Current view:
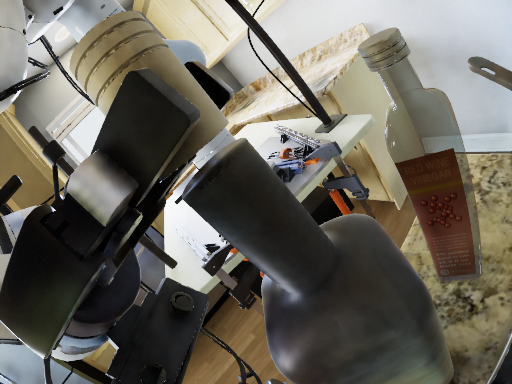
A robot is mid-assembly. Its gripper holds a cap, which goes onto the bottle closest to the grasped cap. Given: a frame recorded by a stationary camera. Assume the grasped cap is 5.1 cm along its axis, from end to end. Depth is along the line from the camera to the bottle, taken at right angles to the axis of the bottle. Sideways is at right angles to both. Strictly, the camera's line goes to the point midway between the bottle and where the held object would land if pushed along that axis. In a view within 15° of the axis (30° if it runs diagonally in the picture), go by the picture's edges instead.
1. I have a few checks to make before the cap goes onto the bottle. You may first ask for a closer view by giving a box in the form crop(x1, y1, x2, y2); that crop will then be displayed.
crop(50, 0, 330, 280)
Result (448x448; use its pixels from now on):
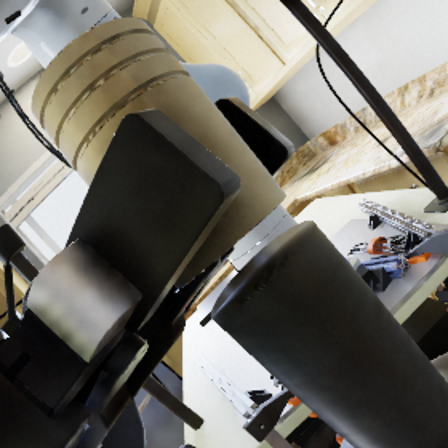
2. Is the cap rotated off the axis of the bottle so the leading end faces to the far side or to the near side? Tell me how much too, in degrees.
Near side, 4.4 deg
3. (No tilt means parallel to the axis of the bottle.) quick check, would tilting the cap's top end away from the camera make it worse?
yes
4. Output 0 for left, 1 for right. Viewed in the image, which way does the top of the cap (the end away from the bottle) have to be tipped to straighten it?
0
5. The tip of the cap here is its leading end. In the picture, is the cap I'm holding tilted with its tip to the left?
Yes
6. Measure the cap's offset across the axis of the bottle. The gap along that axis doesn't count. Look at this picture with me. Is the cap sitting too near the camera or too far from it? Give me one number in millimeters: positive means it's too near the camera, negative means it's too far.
-4 mm
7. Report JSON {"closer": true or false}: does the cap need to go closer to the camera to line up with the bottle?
{"closer": true}
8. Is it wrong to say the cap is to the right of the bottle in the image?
Yes
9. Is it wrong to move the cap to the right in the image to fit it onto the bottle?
No
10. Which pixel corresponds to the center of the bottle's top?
(260, 267)
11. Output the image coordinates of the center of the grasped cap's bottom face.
(231, 241)
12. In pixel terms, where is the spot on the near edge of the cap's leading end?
(234, 244)
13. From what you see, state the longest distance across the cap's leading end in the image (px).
144 px
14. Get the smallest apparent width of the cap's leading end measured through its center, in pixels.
8 px
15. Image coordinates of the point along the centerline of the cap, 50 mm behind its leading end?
(91, 71)
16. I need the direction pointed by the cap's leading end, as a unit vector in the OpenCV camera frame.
[0.61, 0.73, 0.31]
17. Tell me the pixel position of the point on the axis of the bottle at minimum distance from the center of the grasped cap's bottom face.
(235, 241)
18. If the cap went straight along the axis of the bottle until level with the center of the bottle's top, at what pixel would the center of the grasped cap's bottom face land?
(255, 267)
